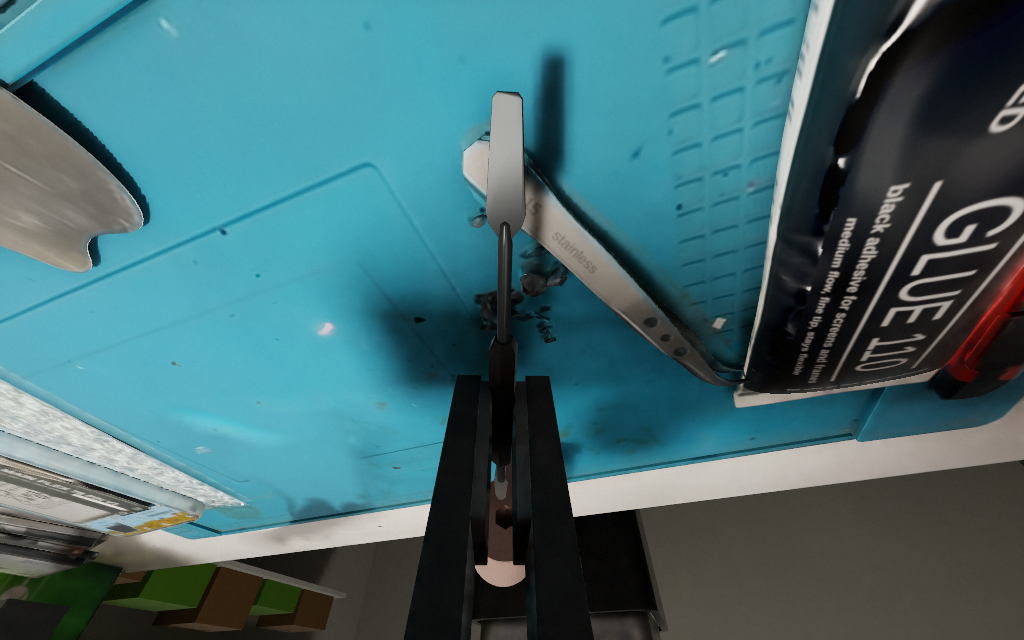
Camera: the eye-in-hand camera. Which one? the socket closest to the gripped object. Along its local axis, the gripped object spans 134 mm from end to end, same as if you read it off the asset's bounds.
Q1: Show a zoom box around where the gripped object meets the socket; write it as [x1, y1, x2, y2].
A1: [440, 440, 550, 550]
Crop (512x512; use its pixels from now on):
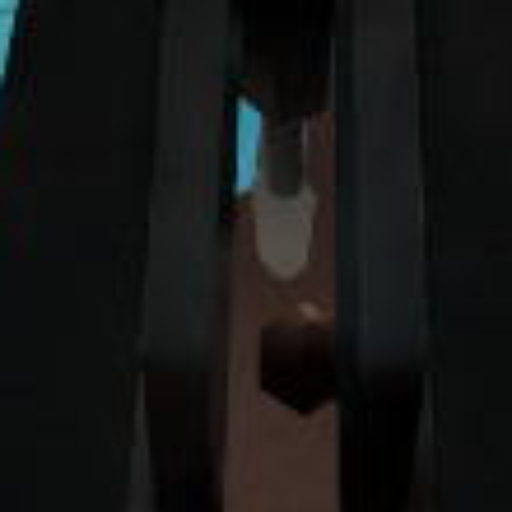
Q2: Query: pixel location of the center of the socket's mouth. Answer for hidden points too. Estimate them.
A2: (305, 358)
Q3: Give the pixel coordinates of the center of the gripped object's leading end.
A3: (283, 274)
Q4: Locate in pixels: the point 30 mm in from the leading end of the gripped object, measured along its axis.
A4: (286, 83)
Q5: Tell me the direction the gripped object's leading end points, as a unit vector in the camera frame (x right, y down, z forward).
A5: [-0.03, 0.77, 0.64]
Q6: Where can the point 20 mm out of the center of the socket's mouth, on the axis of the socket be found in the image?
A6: (310, 264)
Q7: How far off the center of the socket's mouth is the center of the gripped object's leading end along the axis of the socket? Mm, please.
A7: 3 mm
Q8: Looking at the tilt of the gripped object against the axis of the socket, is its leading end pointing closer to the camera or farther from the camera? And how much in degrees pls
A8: closer, 4.1°
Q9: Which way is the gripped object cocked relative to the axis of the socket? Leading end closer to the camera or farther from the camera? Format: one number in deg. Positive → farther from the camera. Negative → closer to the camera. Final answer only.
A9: -4.1
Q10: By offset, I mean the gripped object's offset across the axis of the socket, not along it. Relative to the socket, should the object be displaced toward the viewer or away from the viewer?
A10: Toward the viewer
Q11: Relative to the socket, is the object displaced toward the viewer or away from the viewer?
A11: Away from the viewer
